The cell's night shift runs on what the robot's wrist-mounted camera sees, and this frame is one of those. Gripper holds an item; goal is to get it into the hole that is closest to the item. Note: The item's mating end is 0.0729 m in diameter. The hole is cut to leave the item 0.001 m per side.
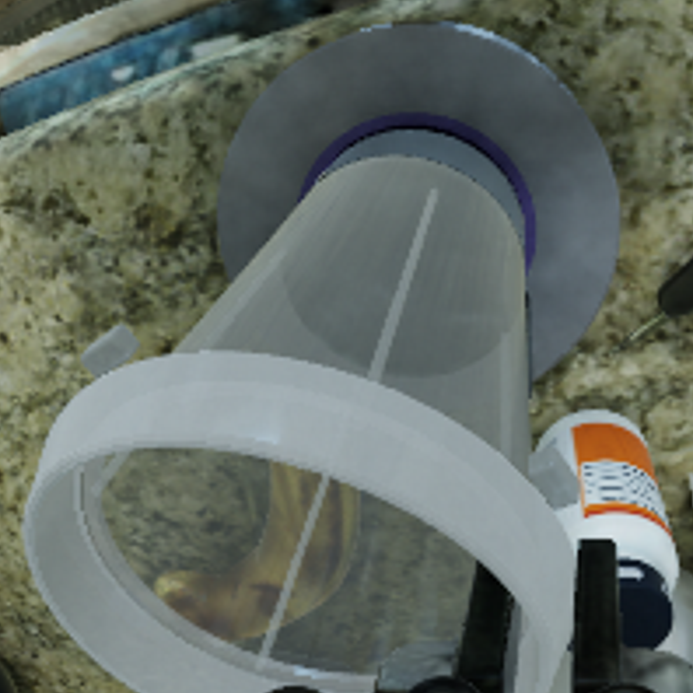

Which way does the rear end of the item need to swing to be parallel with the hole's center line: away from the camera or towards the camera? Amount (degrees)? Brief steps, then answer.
If it were straight, the item would be seen about 18° from end-on
It's seen about 28° from end-on
Its rear end leans 28 - 18 = 10° away from the camera, so its leading end points towards the camera
Answer: towards, 10 degrees
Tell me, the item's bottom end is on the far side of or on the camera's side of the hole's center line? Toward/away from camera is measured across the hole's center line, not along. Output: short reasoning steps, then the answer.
Leading end at [417, 229], hole at [414, 233]
Gap along the axis ≈ 8.1 mm
Pushed straight in, it lands at [419, 222]
Its miss has a component of 12.2 px towards the camera
Scale that way ≈ 2.8 px/mm
Offset = 12.2 / 2.8 = 4.4 mm
Answer: camera's side
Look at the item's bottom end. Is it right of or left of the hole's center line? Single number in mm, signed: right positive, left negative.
0.5
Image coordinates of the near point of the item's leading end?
[447, 134]
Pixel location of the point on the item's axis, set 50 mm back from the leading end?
[388, 310]
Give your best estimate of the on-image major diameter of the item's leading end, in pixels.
213 px
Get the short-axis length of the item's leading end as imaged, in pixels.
187 px
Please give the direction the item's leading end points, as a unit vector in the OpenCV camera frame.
[0.16, -0.52, 0.84]
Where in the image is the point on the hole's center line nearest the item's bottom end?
[411, 240]
